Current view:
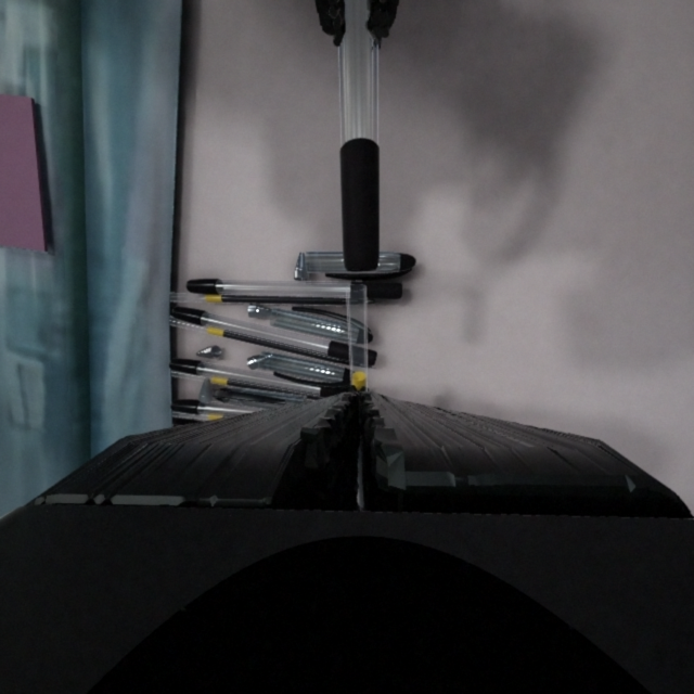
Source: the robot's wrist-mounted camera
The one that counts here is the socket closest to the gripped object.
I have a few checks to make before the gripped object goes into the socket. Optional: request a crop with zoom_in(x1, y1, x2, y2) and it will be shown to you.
zoom_in(270, 250, 430, 410)
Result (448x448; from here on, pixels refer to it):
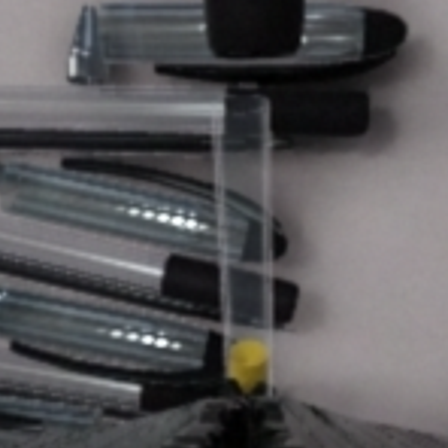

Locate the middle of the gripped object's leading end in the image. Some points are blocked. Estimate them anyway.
[240, 103]

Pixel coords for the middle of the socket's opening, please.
[254, 54]

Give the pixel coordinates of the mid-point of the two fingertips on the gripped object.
[251, 441]

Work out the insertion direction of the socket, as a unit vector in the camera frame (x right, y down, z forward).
[-0.04, -0.97, -0.23]

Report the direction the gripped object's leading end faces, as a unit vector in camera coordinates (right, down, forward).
[-0.05, -0.83, -0.55]

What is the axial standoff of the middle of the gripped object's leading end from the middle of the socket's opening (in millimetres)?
4.5 mm

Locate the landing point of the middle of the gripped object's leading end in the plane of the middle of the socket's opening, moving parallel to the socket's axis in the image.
[238, 55]

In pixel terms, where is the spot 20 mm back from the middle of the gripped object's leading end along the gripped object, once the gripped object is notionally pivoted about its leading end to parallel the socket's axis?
[247, 304]

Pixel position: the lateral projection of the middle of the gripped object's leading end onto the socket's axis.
[256, 102]

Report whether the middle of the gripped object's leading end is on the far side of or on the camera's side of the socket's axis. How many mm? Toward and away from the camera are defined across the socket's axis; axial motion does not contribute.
Unclear from this view: somewhere between 9.0 mm to the camera's side and 12.0 mm to the far side. A closer look or another angle would help.

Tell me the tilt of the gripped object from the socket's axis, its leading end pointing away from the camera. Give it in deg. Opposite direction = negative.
-20.0

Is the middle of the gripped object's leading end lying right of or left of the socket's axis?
Left

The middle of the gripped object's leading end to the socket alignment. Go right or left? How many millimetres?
Right, 1.5 mm
